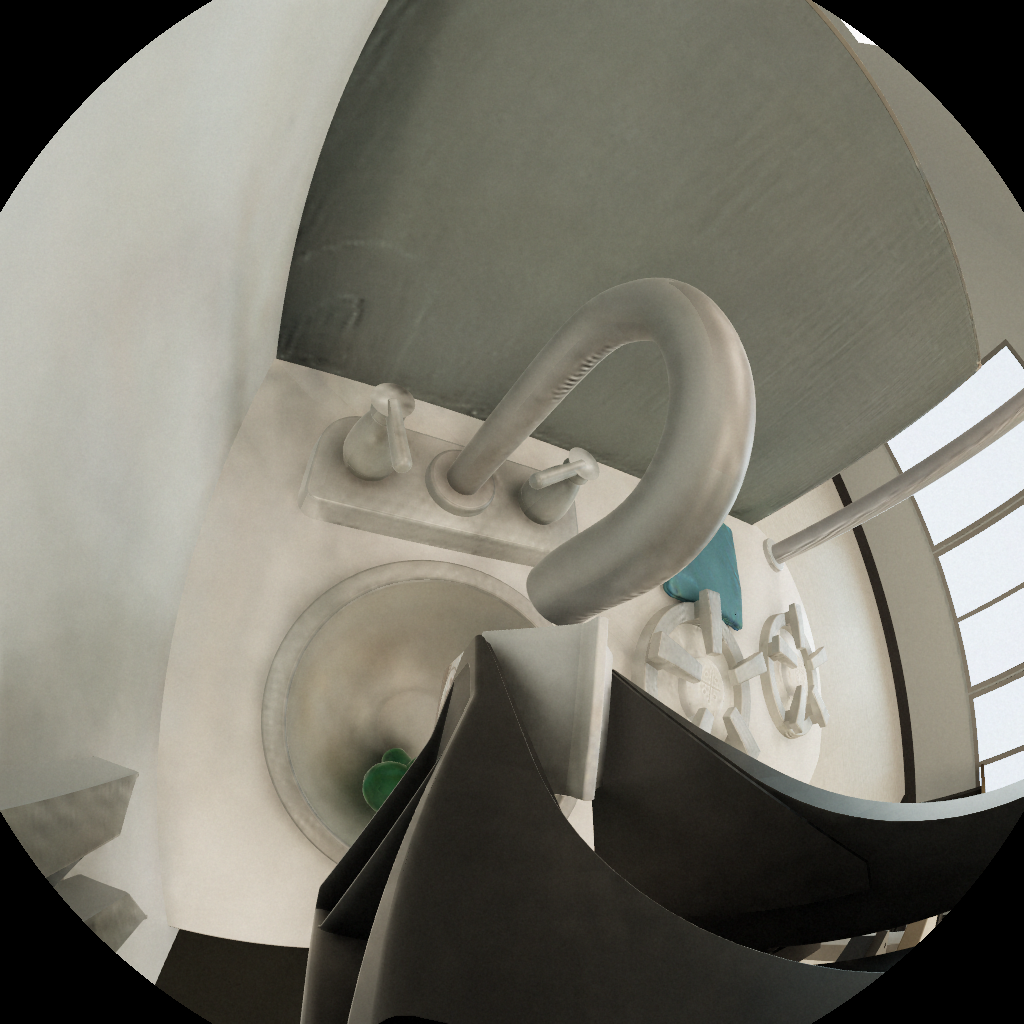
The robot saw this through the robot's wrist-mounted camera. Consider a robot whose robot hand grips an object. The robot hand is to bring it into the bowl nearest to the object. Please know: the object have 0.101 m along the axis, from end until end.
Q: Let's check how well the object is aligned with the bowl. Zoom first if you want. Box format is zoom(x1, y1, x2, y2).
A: zoom(220, 394, 850, 1024)
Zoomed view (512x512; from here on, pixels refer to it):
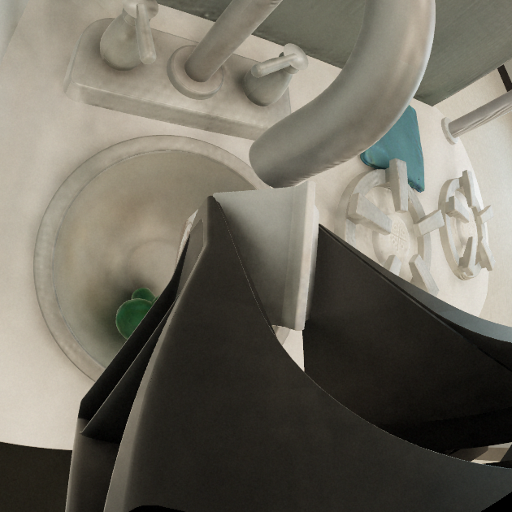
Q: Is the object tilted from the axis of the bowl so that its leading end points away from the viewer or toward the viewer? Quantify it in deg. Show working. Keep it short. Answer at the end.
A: If it were straight, the object would be seen about 25° from end-on
It's seen about 13° from end-on
Its back end leans 25 - 13 = 12° toward the viewer, so its leading end points away from the viewer
Answer: Away, 12°
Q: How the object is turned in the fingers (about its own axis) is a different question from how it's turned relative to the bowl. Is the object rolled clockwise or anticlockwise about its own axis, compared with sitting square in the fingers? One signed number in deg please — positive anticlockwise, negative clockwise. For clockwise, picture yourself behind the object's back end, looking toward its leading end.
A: +3
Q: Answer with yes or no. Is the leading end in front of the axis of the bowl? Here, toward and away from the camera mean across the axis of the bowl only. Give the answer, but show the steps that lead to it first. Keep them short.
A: Leading end at [212, 263], bowl at [186, 271]
Gap along the axis ≈ 14.3 mm
Pushed straight in, it lands at [201, 263]
Its miss has a component of 15.4 px away from the viewer
Scale that way ≈ 1.71 px/mm
Offset = 15.4 / 1.71 = 9.0 mm
Answer: No
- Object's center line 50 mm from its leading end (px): [242, 261]
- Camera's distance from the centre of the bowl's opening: 18.6 cm
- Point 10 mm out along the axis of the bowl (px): [193, 271]
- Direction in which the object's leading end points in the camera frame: [-0.29, 0.48, 0.83]
